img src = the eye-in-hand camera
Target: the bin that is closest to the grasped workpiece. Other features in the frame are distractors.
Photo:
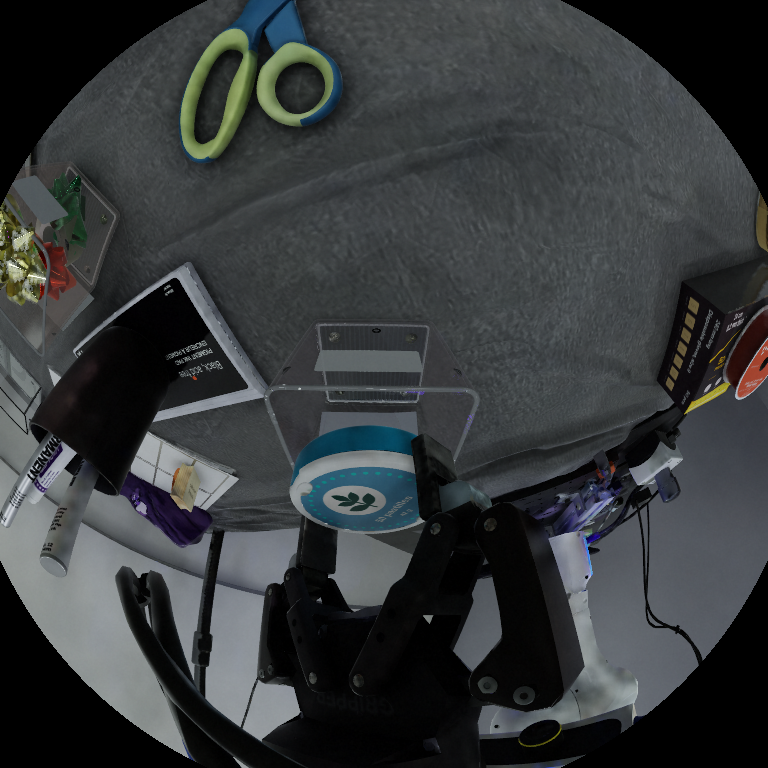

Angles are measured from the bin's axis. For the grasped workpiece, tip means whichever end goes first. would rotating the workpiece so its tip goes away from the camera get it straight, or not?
no
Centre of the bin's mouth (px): (371, 453)
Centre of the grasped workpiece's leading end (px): (369, 471)
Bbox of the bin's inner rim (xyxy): [263, 390, 479, 488]
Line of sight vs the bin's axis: 57.4°
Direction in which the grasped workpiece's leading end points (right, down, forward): [-0.04, -0.62, 0.78]
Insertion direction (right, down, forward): [-0.01, -0.69, 0.72]
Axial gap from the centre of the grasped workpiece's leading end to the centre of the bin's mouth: 12 mm
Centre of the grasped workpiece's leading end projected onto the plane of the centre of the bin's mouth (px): (369, 452)
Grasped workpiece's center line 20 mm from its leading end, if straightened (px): (368, 506)
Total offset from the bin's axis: 1 mm
